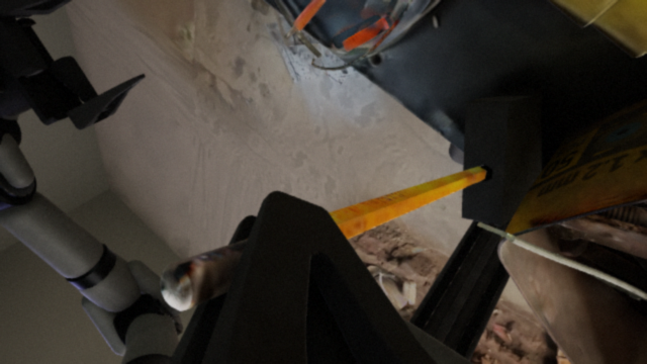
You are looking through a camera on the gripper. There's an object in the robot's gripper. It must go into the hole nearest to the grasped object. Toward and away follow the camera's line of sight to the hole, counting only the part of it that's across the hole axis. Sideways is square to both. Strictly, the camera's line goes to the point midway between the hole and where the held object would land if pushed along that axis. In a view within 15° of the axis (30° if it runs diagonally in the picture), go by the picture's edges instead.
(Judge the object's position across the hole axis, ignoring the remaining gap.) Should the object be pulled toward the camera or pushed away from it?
pushed

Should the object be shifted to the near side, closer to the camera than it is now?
No

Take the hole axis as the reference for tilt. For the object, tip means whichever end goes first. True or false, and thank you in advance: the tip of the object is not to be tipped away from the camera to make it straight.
True

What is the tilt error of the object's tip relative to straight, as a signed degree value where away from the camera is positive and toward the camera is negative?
+12.2°

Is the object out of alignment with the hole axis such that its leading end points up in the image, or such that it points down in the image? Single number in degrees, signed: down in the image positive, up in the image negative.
+1.2

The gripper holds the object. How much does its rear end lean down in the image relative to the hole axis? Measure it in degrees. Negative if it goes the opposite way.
-1.2

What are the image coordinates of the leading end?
(485,171)

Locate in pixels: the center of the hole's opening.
(484,173)

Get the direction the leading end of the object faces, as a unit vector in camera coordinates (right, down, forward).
[0.56, -0.11, 0.82]

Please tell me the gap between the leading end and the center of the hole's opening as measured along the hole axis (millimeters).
9 mm

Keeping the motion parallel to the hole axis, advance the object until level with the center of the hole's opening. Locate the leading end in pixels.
(492,168)

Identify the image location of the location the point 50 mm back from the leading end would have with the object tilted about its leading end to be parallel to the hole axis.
(441,192)
